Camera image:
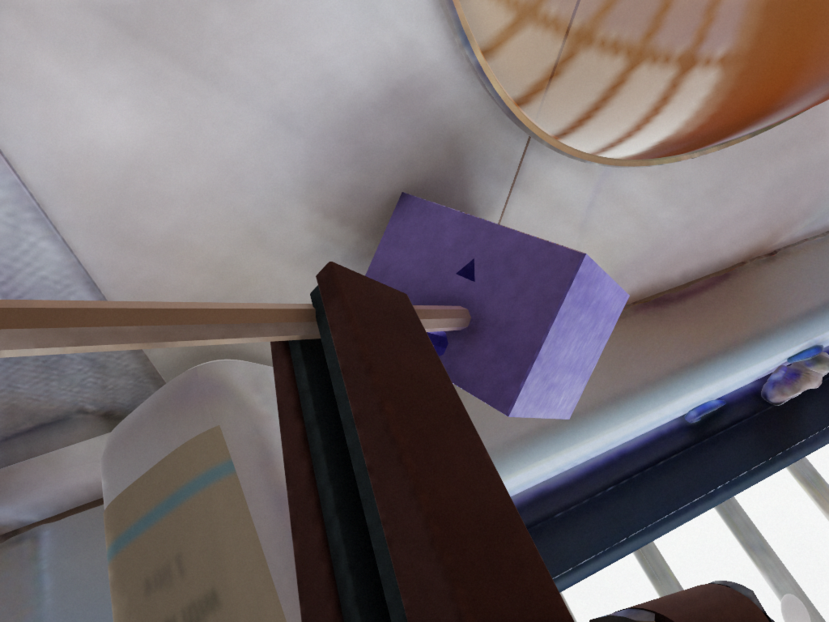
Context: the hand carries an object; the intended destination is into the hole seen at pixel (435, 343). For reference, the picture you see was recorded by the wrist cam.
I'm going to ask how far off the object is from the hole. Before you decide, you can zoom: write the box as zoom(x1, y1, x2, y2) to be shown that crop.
zoom(400, 220, 570, 390)
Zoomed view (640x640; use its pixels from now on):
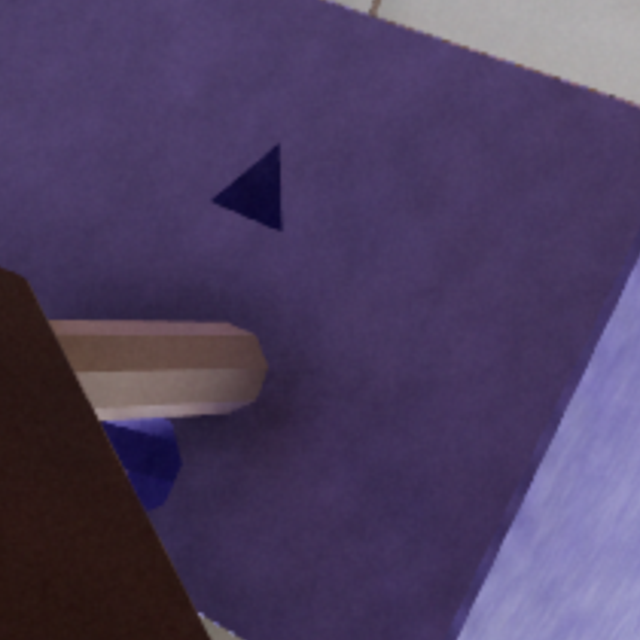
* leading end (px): (227, 367)
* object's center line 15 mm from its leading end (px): (127, 370)
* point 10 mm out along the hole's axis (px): (62, 444)
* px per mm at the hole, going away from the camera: 10.7
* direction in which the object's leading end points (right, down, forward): [0.53, 0.00, 0.85]
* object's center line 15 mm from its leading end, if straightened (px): (120, 329)
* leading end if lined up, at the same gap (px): (108, 456)
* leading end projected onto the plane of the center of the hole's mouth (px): (249, 375)
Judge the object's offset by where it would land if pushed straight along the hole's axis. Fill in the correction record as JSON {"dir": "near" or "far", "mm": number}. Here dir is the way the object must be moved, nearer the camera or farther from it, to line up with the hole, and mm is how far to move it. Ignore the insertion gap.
{"dir": "far", "mm": 8}
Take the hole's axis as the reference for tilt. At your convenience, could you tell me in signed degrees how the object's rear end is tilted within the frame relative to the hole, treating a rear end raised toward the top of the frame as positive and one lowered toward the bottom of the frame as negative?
-9.7°
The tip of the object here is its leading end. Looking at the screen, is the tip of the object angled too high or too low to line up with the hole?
Too high
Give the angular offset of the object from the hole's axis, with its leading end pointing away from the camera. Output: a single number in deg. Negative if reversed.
+5.1
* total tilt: 10.9°
